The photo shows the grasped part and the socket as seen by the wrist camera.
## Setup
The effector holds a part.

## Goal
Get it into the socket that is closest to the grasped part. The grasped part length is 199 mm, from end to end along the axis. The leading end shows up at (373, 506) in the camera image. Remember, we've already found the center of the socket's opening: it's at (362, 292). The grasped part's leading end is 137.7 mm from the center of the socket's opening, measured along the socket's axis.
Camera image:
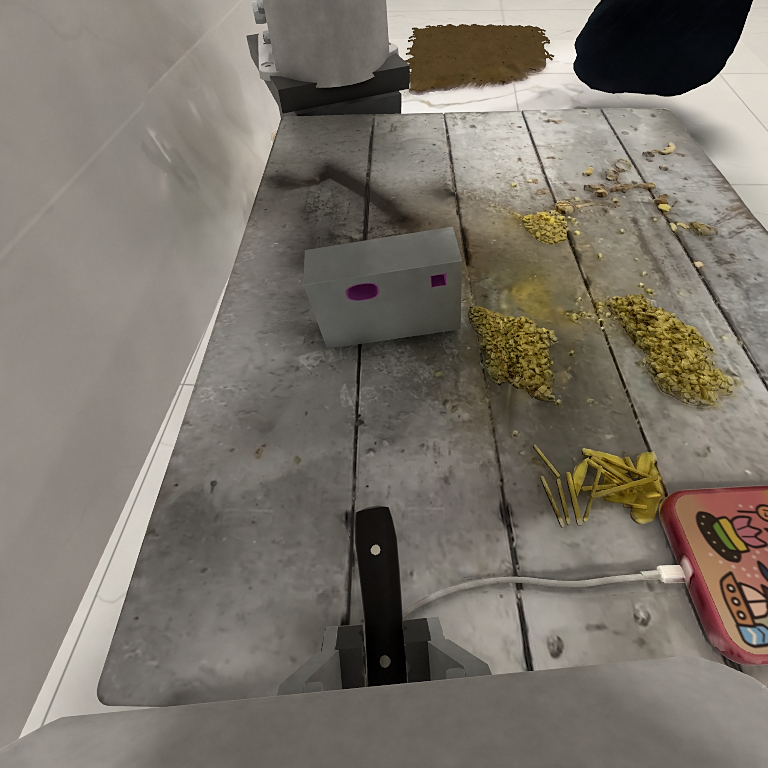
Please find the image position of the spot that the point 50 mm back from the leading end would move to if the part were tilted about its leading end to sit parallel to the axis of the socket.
(381, 631)
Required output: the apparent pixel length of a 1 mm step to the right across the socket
1.6
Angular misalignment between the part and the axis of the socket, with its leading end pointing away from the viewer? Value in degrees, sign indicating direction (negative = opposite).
-7
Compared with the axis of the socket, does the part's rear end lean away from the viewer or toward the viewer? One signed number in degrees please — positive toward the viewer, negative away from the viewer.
-7
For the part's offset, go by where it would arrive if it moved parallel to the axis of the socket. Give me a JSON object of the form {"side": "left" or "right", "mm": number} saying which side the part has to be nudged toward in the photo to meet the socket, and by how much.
{"side": "right", "mm": 1.9}
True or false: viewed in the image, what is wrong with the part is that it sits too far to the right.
False
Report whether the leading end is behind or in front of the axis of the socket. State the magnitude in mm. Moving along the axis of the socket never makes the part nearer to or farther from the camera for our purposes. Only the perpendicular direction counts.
Behind, 3.6 mm
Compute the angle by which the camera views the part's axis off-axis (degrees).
77 degrees
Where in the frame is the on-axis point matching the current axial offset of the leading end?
(377, 503)
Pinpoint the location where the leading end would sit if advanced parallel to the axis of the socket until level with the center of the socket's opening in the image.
(359, 296)
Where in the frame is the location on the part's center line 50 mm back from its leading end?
(382, 632)
